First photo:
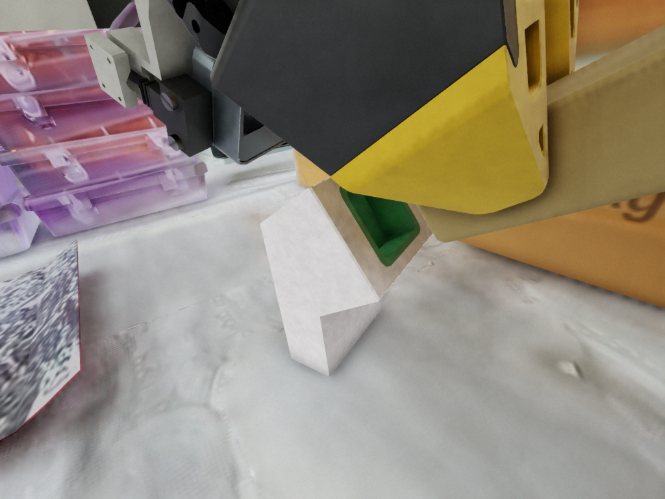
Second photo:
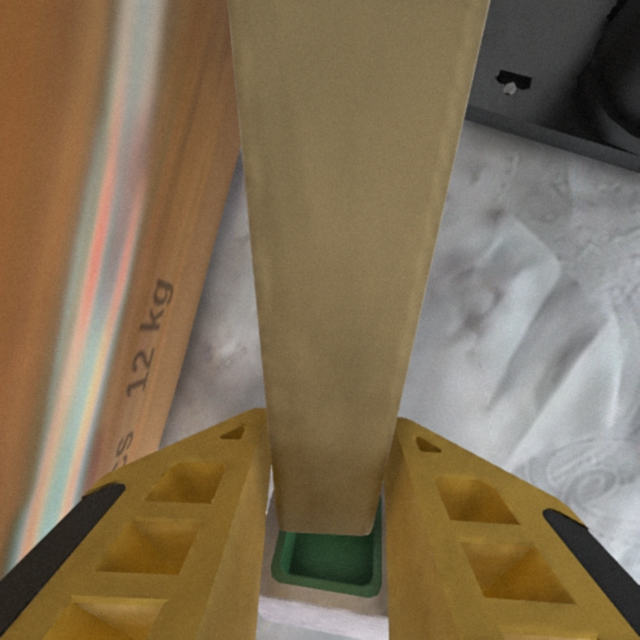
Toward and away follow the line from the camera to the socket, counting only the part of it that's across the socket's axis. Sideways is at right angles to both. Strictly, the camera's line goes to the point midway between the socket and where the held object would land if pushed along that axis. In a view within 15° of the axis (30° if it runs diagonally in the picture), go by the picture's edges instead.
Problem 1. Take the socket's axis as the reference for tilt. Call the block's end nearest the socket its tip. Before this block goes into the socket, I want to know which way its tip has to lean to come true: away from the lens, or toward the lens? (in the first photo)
Toward the lens
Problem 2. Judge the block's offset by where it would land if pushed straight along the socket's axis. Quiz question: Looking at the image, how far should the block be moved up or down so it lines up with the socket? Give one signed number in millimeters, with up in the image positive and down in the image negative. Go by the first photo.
+2.3 mm
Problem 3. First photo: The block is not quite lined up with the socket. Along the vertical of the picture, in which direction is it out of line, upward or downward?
Downward
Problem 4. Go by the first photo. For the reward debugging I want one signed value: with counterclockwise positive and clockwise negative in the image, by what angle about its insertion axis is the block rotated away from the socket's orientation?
7°
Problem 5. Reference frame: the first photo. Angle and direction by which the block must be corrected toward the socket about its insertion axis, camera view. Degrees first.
7° clockwise
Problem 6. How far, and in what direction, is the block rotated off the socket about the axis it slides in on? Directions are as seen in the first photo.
7 degrees counterclockwise
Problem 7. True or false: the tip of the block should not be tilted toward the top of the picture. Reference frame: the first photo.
True
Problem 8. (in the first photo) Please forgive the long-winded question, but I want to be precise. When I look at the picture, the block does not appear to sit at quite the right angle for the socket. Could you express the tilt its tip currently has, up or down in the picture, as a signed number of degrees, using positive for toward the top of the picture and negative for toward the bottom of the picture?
+5°
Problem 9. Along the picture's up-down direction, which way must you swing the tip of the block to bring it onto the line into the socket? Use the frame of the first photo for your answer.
Downward
